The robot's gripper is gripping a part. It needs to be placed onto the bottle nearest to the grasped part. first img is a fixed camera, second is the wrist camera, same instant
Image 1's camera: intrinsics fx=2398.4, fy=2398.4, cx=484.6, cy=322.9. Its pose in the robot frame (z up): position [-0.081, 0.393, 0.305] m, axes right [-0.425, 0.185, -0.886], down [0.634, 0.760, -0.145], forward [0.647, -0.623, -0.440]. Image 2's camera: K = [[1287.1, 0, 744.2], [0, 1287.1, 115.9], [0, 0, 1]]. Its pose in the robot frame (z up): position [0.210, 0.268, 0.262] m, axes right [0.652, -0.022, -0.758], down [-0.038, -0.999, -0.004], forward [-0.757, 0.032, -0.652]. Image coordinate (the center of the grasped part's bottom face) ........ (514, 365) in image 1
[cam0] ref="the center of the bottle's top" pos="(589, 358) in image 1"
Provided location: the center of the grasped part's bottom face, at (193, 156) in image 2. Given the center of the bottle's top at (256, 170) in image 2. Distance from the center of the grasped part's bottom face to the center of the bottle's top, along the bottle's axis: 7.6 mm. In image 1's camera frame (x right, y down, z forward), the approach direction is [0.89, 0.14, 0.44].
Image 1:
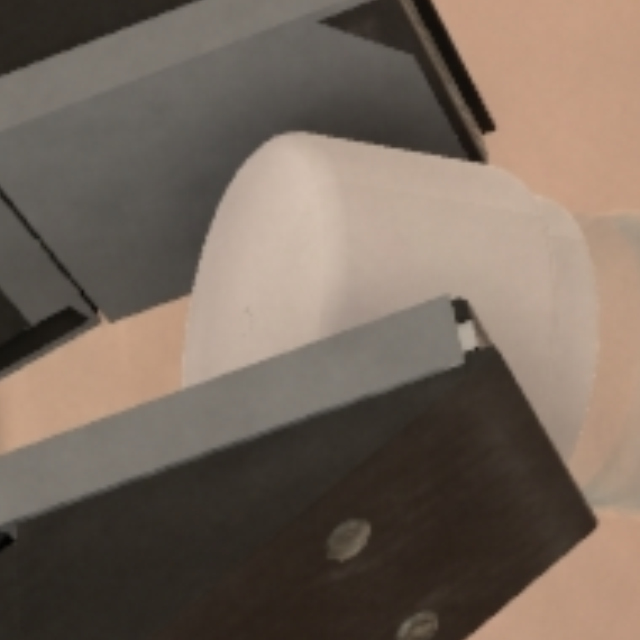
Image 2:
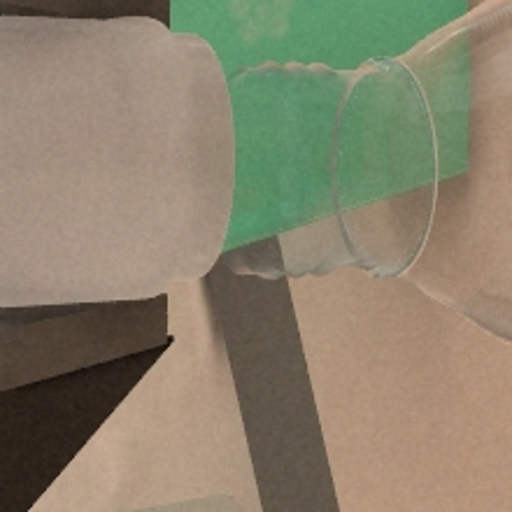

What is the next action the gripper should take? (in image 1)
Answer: Shift the part 1.6 mm up in the image and 1.0 mm farther from the camera. Then slide it straight on.
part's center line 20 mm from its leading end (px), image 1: (298, 330)
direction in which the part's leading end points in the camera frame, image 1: [0.88, 0.15, 0.44]
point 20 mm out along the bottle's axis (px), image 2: (78, 174)
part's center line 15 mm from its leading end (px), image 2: (53, 159)
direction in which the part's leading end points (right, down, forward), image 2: [0.76, 0.00, 0.65]
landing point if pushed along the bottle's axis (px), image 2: (257, 155)
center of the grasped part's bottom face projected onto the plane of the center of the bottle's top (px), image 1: (591, 377)
